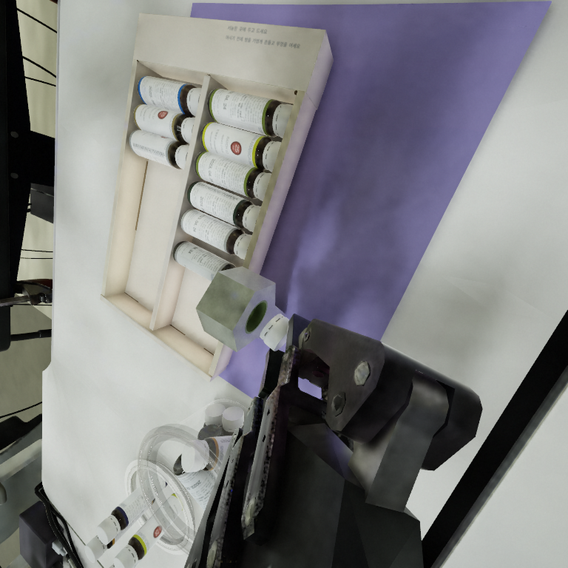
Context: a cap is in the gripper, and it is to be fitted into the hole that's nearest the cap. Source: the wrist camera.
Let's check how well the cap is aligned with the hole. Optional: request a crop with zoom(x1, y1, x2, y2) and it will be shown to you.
zoom(220, 260, 320, 360)
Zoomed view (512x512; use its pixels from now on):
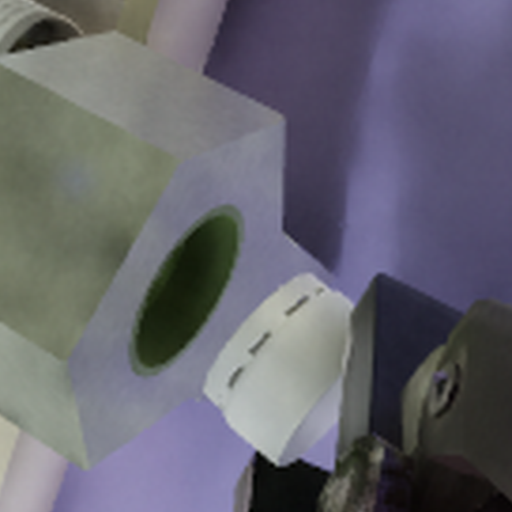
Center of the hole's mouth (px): (189, 291)
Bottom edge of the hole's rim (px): (145, 366)
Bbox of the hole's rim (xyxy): [136, 214, 238, 367]
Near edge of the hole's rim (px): (160, 274)
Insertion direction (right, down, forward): [-0.84, -0.42, 0.34]
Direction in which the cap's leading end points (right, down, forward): [-0.74, -0.60, 0.30]
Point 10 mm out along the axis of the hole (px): (250, 326)
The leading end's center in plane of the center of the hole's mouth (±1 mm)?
No
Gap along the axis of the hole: 12 mm
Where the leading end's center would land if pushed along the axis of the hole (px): (188, 293)
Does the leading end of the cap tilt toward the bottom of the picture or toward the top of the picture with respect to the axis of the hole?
Up
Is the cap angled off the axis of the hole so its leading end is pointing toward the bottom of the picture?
No
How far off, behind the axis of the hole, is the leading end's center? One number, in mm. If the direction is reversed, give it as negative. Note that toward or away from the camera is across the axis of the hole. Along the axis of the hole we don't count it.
0
